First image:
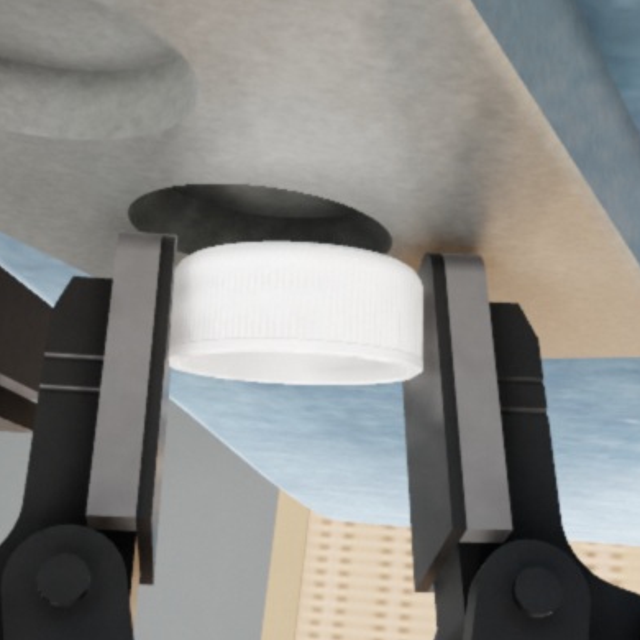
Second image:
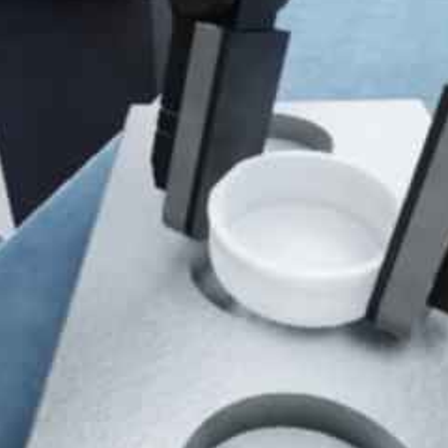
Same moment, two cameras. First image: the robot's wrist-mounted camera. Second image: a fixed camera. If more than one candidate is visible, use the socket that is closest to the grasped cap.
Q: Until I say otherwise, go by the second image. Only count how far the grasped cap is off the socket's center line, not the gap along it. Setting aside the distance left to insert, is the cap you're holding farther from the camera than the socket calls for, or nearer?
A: Nearer
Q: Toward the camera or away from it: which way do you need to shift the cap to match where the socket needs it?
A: Away
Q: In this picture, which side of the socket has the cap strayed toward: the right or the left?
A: It has strayed toward the right.
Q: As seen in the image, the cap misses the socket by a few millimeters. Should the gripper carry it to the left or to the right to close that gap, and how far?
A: To the left, 4.1 mm
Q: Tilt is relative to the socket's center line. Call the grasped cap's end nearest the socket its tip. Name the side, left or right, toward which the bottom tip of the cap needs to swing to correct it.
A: right
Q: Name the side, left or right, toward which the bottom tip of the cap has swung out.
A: left
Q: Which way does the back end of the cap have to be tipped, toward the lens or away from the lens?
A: Away from the lens
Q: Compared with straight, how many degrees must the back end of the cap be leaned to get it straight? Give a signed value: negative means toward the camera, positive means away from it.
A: +5°
